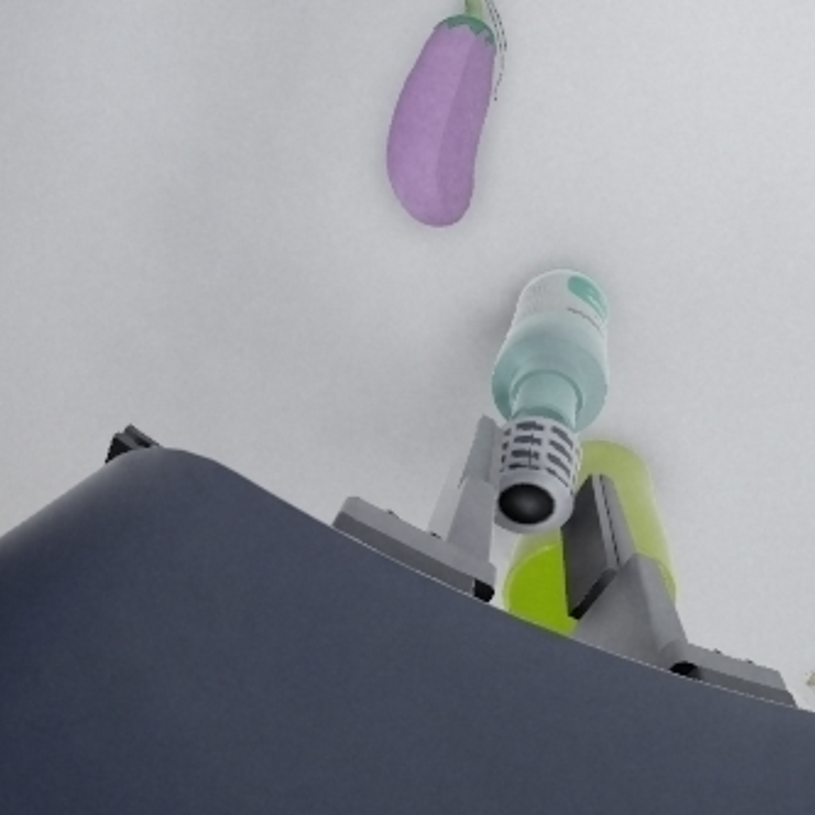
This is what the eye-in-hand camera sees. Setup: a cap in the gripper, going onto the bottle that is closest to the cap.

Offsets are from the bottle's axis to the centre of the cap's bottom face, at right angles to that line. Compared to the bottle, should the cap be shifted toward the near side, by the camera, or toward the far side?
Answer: Toward the near side, 3.4 mm.
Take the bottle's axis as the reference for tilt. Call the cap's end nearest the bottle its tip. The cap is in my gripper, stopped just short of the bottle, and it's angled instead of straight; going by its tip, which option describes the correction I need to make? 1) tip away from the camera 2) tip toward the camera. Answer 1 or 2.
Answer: 1
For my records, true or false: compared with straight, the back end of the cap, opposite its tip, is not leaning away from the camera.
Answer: False
